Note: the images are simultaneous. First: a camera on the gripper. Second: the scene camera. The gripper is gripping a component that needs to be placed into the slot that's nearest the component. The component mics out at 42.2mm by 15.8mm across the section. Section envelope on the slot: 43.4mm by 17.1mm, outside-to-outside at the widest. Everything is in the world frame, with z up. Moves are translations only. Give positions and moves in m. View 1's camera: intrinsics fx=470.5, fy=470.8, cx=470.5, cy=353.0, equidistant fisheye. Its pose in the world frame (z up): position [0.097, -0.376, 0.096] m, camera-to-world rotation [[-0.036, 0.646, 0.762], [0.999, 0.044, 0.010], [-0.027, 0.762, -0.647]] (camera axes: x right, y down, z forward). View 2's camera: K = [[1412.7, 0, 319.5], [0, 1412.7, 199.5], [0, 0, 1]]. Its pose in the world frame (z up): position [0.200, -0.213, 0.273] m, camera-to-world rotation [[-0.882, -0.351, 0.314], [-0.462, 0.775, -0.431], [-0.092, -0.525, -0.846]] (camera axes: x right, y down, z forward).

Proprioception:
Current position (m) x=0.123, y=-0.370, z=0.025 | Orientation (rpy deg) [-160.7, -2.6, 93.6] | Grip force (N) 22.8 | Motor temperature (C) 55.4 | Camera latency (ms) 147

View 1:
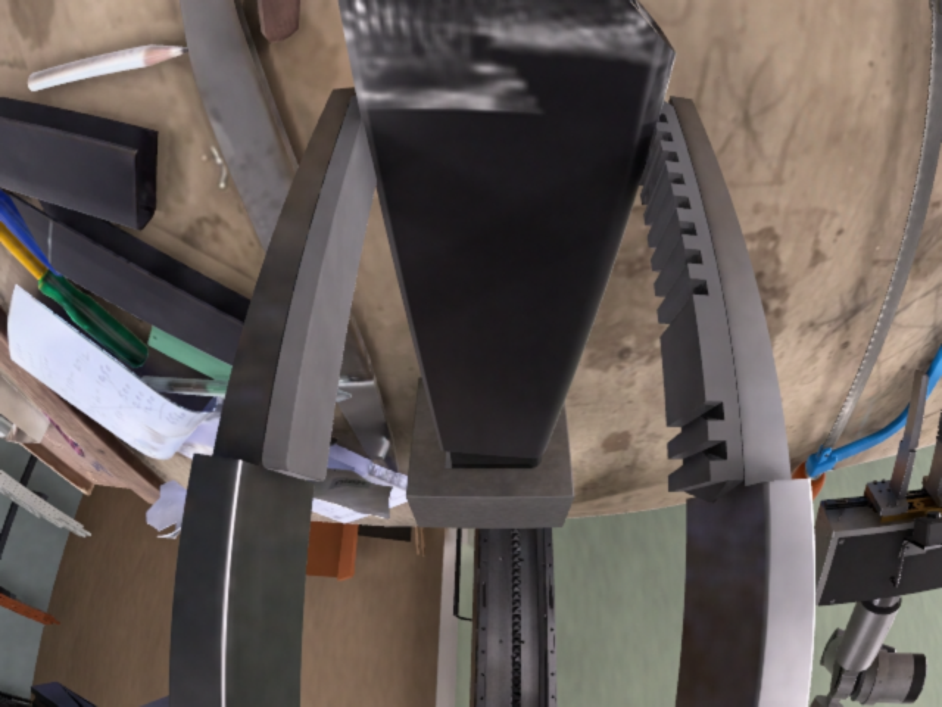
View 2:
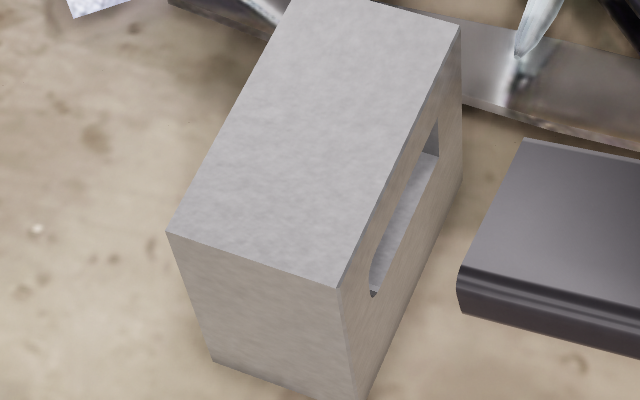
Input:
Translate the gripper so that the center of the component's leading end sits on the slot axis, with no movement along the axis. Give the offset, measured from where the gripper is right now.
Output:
x=0.000, y=0.000, z=-0.005
